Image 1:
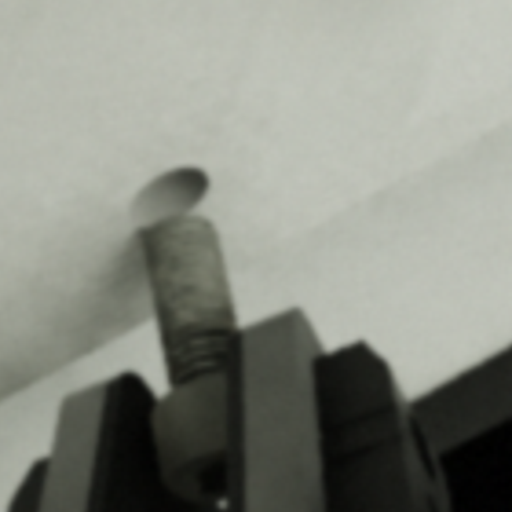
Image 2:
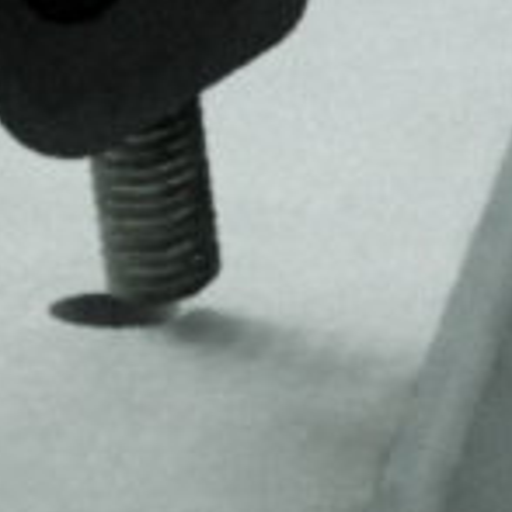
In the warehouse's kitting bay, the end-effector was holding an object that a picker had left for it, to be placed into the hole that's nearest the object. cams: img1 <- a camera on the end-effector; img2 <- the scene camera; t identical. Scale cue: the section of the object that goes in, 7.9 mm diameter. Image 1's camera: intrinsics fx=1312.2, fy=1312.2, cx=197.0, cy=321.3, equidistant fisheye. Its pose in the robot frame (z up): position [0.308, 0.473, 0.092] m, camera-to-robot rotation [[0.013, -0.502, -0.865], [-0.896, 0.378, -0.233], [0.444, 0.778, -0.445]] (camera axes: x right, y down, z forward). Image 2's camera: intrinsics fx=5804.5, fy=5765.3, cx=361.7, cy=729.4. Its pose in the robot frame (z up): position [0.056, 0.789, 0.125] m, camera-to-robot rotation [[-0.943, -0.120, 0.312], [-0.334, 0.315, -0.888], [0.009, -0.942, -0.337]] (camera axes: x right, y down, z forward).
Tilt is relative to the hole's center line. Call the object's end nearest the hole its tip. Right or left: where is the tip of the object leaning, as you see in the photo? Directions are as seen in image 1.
right
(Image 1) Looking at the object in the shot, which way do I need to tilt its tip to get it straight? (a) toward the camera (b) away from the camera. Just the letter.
a
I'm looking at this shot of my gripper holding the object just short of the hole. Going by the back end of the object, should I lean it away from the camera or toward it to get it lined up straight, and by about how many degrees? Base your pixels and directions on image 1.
Away from the camera, 5°
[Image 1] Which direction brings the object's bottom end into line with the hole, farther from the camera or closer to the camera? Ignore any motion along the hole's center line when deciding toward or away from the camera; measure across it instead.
Closer
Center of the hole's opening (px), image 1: [169, 199]
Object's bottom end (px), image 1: [180, 236]
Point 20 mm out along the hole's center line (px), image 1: [258, 351]
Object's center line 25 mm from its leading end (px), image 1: [222, 450]
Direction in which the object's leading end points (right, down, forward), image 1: [-0.17, -0.85, 0.50]
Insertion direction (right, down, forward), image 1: [-0.44, -0.78, 0.45]
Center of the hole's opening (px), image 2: [117, 308]
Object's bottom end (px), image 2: [163, 276]
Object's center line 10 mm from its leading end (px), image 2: [146, 146]
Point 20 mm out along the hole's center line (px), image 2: [115, 18]
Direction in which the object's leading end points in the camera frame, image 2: [0.09, 0.81, 0.57]
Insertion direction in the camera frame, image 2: [-0.01, 0.94, 0.34]
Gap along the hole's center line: 3 mm
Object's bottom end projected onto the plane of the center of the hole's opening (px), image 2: [164, 313]
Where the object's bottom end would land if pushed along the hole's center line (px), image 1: [169, 217]
